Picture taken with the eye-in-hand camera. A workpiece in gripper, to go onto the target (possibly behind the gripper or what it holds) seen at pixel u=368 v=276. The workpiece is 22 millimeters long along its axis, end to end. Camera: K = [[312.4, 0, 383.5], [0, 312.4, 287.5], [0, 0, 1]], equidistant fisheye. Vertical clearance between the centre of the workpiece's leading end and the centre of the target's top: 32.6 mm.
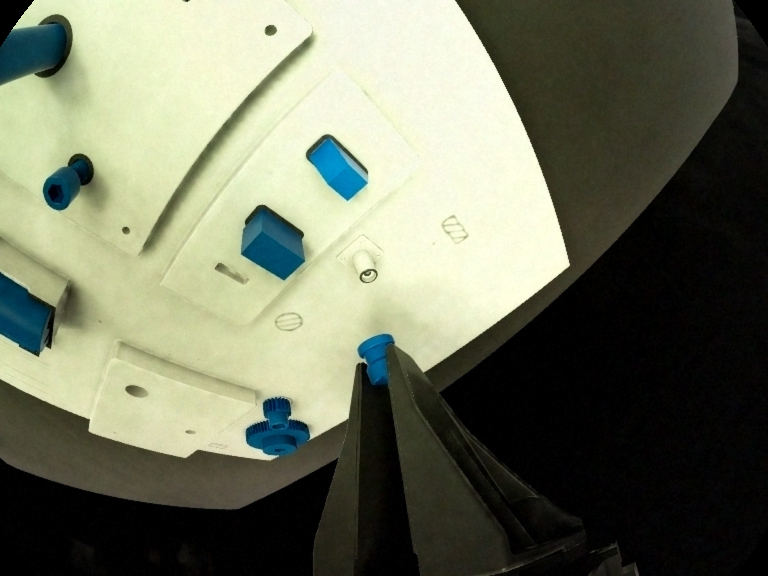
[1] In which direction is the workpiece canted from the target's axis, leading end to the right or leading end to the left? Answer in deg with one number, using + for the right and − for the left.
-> -3
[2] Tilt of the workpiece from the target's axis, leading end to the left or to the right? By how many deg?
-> 3° left
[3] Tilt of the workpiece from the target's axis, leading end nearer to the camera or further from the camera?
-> nearer
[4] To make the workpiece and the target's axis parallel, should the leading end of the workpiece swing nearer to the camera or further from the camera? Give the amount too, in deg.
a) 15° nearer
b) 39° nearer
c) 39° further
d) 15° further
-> d
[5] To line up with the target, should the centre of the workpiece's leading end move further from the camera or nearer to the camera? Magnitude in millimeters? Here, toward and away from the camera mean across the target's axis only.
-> 2 mm nearer
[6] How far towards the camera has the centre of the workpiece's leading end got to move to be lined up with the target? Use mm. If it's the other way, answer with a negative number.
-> +2
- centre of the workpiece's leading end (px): (374,342)
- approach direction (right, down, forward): [-0.29, -0.68, 0.67]
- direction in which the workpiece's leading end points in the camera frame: [-0.37, -0.81, 0.45]
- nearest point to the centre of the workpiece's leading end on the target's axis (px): (391,333)
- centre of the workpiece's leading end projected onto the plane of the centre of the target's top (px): (354,284)
